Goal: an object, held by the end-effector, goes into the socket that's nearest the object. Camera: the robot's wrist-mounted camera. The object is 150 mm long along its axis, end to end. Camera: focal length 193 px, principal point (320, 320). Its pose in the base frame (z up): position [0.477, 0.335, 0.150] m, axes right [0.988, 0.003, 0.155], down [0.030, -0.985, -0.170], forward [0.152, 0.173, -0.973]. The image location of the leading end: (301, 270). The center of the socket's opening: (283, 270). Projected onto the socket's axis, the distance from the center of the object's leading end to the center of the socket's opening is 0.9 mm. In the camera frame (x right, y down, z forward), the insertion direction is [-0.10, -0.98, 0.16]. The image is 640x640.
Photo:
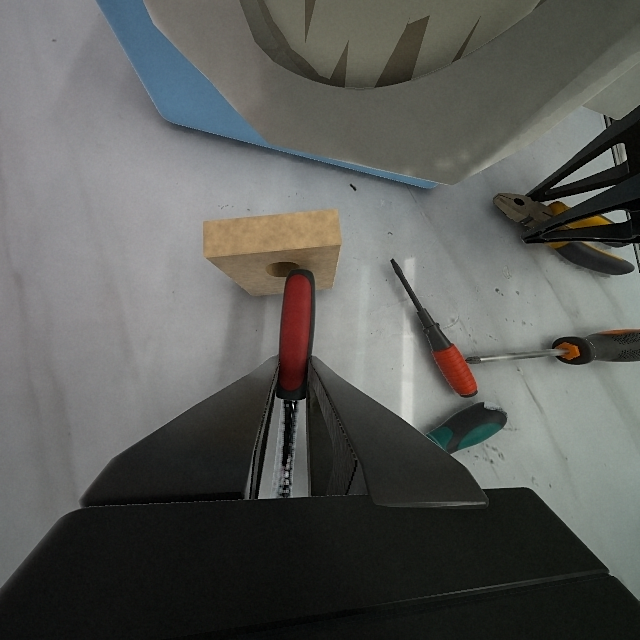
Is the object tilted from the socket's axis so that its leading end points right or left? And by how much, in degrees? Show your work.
Leading end at (301, 270)
50 mm back along its center line: (293, 360)
If it were straight, that would be at (310, 360)
The difference has a component of 17.3 px left
At about 1.93 px/mm, that's 17.3 / 1.93 = 9.0 mm
Its back end leans asin(9.0 / 50) = 10° that way, so its leading end points right
Answer: right, 10°
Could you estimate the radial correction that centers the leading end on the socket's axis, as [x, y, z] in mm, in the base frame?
[-10.0, -1.1, -0.6]
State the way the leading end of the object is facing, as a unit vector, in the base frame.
[0.07, 1.00, 0.01]
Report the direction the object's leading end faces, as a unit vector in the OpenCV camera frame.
[0.08, -0.98, 0.17]
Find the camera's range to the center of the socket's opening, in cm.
11.4 cm
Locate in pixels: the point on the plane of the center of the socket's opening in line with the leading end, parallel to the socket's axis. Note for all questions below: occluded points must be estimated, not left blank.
(301, 269)
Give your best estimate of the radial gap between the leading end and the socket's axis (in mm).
10.1 mm
